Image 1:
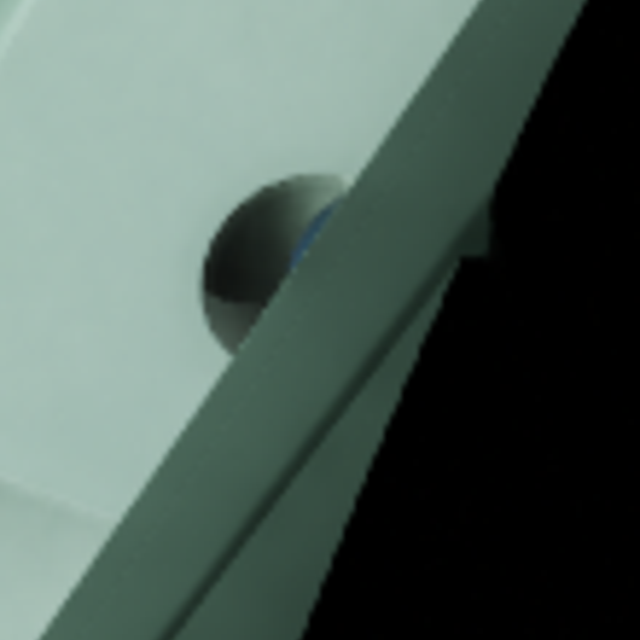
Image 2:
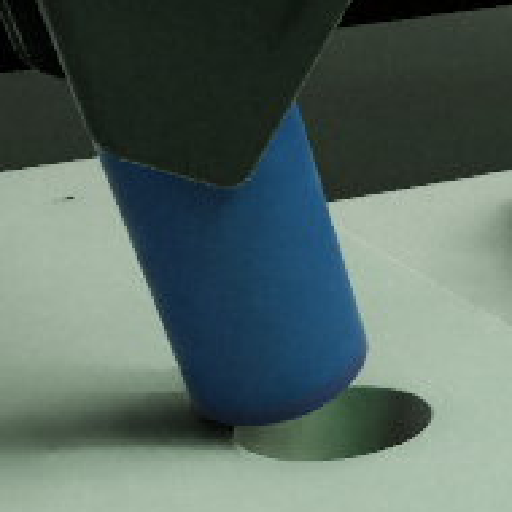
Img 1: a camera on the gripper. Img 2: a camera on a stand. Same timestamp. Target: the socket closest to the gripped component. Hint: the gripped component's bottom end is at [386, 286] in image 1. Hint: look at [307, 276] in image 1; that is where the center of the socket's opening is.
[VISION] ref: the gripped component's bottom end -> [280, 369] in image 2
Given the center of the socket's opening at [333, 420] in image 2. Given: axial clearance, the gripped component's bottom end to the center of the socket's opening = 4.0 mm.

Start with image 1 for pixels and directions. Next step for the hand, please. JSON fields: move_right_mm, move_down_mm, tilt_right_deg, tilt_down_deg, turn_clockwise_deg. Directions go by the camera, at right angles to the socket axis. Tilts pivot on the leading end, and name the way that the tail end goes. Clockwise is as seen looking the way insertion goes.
{"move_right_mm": -5.3, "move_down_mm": 0.0, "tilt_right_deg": 3, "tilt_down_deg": 20, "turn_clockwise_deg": 0}
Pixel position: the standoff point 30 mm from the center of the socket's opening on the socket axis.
[434, 461]
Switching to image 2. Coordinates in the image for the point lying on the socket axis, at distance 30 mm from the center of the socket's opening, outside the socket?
[301, 78]
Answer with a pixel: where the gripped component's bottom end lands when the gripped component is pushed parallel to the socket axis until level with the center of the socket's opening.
[284, 412]
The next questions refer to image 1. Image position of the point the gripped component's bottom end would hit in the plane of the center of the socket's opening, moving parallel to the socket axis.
[371, 266]
